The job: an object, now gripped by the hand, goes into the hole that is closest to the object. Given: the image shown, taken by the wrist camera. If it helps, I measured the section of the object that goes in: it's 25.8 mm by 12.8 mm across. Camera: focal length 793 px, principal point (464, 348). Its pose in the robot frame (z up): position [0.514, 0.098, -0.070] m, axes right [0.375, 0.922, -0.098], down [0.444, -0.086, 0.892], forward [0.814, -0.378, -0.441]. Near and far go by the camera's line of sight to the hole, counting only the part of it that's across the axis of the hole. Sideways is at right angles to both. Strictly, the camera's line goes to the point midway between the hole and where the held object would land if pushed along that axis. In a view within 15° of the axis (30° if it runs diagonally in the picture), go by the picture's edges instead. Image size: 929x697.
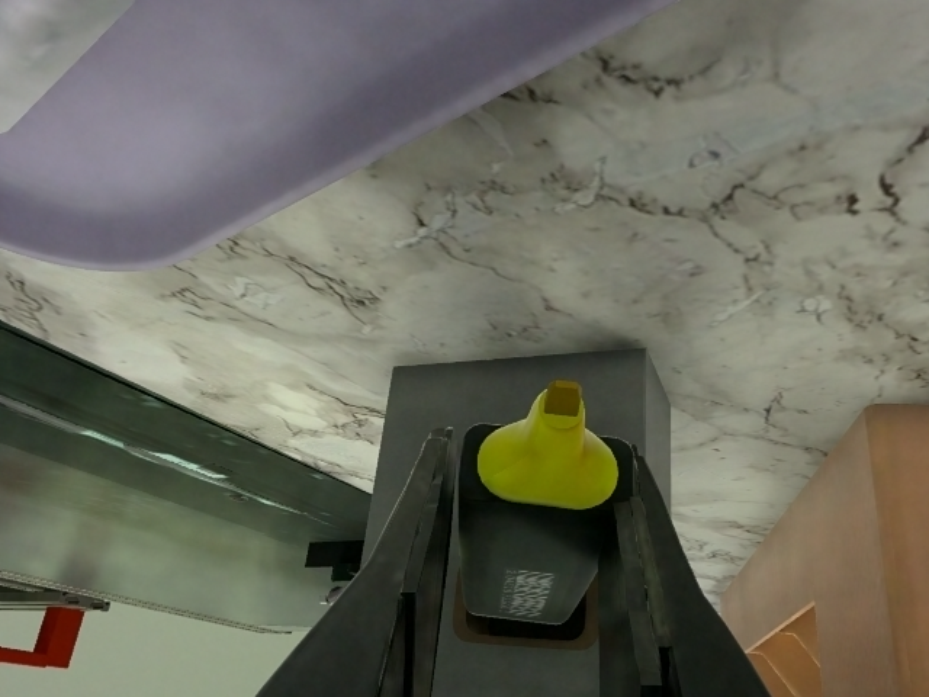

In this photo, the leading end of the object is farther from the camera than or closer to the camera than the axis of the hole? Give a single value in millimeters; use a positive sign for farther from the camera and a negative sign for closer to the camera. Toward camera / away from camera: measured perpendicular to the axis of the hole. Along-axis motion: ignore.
0.1
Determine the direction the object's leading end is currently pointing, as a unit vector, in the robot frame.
[0.92, -0.37, 0.11]
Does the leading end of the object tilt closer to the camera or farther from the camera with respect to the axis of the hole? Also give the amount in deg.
17° farther
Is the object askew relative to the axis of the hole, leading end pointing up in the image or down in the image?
down
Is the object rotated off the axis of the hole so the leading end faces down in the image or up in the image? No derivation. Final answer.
down
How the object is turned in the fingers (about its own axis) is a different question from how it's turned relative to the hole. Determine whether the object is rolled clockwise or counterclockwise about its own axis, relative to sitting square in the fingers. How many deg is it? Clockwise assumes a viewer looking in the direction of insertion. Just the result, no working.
0°
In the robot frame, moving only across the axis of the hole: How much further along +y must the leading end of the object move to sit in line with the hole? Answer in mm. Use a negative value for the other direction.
0.0
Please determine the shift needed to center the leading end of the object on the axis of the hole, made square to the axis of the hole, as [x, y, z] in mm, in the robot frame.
[0.0, 0.0, 0.1]
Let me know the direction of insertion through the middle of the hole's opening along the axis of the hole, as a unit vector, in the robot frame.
[1.00, 0.00, 0.00]
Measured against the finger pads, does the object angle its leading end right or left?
left
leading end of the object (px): (517, 595)
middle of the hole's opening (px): (525, 600)
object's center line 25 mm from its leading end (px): (524, 562)
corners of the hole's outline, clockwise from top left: (471, 563), (587, 566), (584, 642), (463, 633)
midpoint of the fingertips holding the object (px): (544, 441)
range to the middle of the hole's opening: 20.3 cm
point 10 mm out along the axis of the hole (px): (511, 592)
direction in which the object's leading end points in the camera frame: [-0.01, 0.54, 0.84]
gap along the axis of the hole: 6.0 mm
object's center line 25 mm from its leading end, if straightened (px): (479, 573)
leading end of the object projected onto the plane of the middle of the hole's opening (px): (524, 600)
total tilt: 23°
